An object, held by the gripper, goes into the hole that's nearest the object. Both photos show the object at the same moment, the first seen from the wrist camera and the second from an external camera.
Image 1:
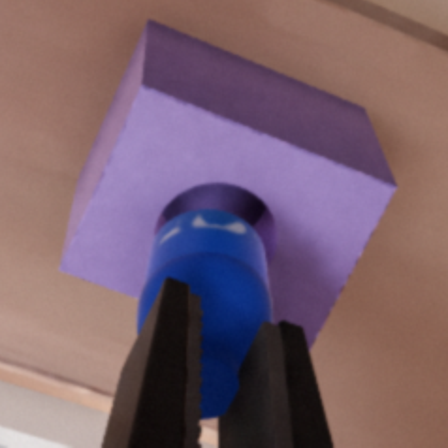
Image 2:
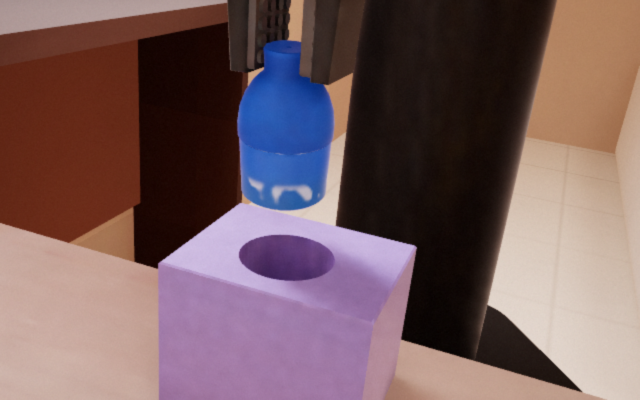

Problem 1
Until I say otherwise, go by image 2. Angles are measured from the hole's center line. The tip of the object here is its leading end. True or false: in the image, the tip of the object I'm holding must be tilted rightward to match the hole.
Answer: False

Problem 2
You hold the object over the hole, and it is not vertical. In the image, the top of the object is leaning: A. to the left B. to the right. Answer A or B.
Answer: A

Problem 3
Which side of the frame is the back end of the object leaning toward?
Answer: Left

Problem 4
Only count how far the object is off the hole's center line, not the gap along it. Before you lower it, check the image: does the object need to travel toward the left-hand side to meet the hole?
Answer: No

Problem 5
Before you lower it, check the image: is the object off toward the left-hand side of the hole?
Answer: Yes

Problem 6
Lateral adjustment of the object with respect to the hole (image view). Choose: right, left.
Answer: Right

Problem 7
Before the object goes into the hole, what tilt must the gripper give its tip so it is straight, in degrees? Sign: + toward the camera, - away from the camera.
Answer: +5°

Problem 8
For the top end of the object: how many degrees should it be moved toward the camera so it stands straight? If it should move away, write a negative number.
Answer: -5°

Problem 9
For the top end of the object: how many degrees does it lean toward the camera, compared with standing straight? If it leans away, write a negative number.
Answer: +5°

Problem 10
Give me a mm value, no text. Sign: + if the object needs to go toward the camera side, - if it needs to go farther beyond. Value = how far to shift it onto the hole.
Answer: 5.2

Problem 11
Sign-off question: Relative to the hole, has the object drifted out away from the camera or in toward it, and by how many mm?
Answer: Out away from the camera, 5.2 mm
